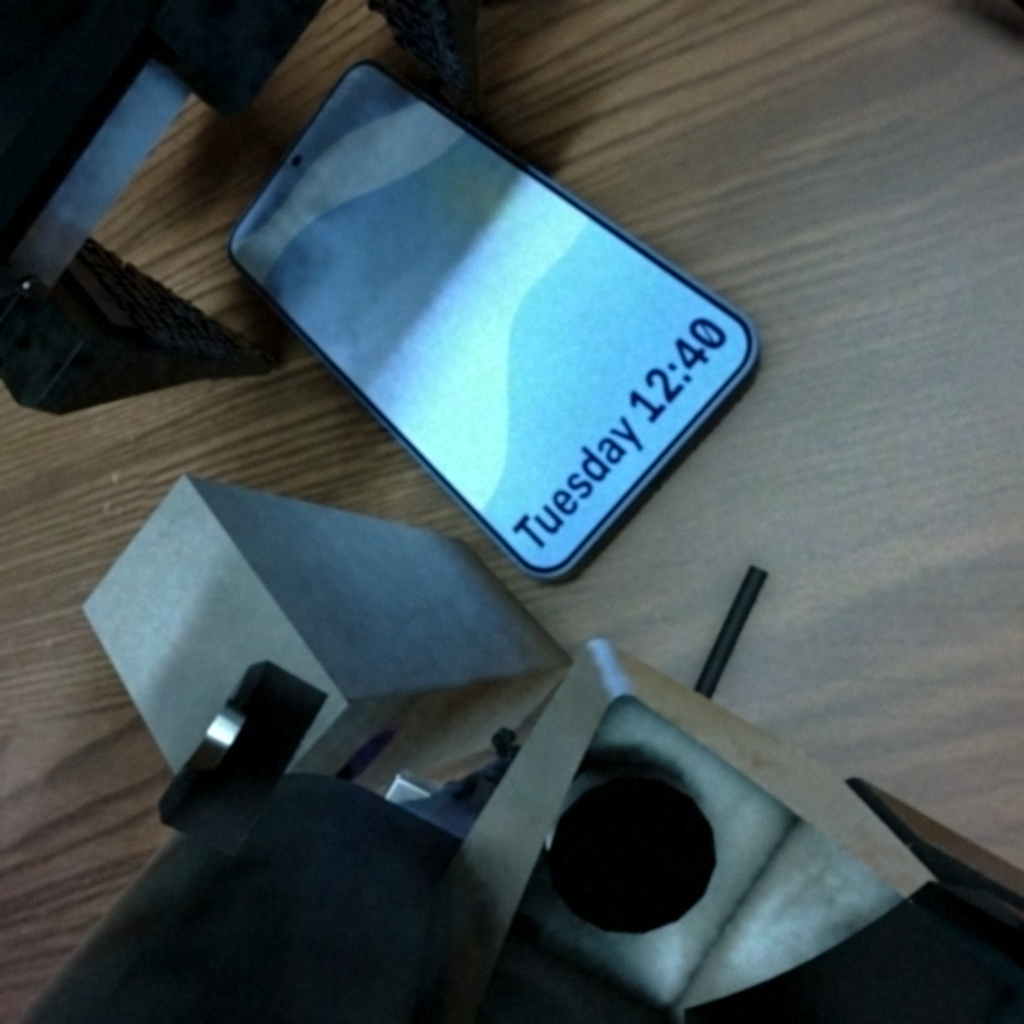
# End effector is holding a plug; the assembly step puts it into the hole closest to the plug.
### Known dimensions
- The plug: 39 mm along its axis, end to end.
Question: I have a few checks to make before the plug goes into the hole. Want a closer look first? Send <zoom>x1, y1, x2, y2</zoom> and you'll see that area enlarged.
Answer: <zoom>300, 700, 430, 830</zoom>
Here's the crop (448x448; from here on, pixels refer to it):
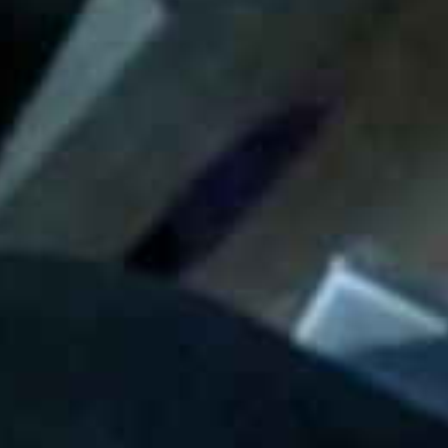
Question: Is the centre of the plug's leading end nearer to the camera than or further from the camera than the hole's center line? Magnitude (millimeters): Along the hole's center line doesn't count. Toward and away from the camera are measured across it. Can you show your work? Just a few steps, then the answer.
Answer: Leading end at (299, 314), hole at (212, 206)
Gap along the axis ≈ 6.0 mm
Pushed straight in, it lands at (221, 202)
Its miss has a component of 2.1 px further from the camera
Scale that way ≈ 6.34 px/mm
Offset = 2.1 / 6.34 = 0.3 mm
So: 0.3 mm further
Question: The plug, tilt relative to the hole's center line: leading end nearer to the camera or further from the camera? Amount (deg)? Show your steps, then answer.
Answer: If it were straight, the plug would be seen about 77° from end-on
It's seen about 99° from end-on
Its rear end leans 99 - 77 = 22° further from the camera, so its leading end points nearer to the camera
So: 22 degrees nearer
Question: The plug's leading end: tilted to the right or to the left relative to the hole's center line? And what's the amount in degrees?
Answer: 26 degrees left
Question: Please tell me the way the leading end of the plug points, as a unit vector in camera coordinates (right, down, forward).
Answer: [-0.86, -0.49, -0.13]
